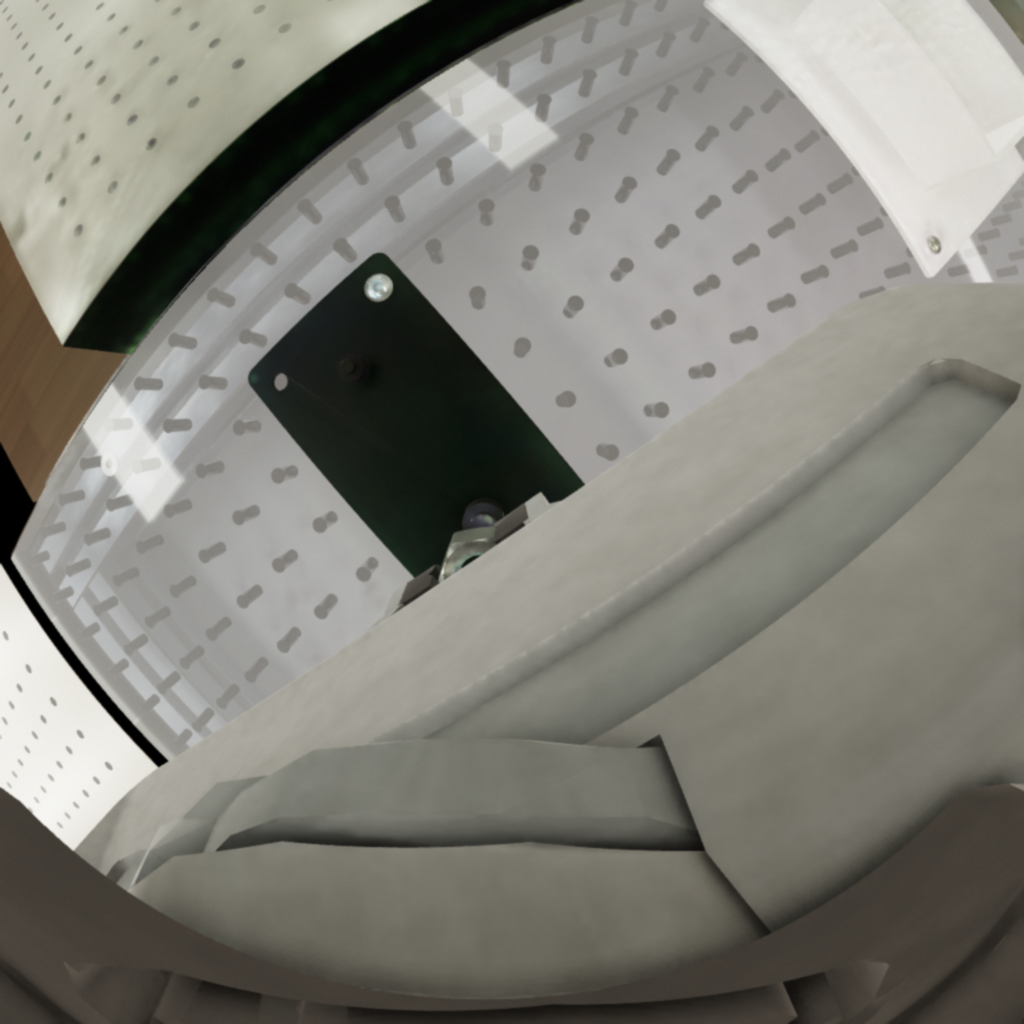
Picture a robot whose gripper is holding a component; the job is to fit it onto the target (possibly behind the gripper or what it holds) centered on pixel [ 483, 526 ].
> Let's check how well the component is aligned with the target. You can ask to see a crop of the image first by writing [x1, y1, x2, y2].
[380, 480, 530, 630]
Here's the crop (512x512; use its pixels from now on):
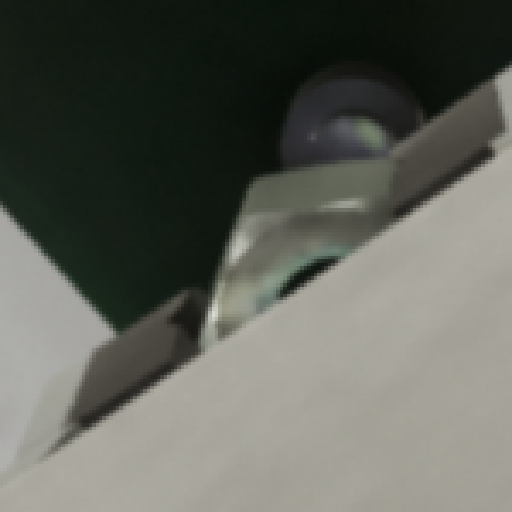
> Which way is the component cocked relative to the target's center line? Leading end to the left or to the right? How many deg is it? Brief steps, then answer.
Leading end at (343, 277)
10 mm back along its center line: (342, 326)
If it were straight, that would be at (340, 315)
The difference has a component of 1.3 px to the right
At about 13.79 px/mm, that's 1.3 / 13.79 = 0.1 mm
Its rear end leans asin(0.1 / 10) = 1° that way, so its leading end points to the left
=> Left, 1°
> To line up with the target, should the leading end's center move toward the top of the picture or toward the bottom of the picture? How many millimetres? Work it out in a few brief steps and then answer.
Leading end at (343, 277), target at (352, 159)
Gap along the axis ≈ 33.3 mm
Pushed straight on, it lands at (352, 182)
Its miss has a component of 23.5 px toward the bottom of the picture
Scale that way ≈ 10.14 px/mm
Offset = 23.5 / 10.14 = 2.3 mm
=> Up, 2.3 mm
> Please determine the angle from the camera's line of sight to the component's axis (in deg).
21°
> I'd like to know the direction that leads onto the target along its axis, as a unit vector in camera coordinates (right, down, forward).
[-0.03, -0.18, 0.98]
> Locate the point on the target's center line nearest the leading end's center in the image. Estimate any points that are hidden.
(343, 249)
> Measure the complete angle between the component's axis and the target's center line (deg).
5°
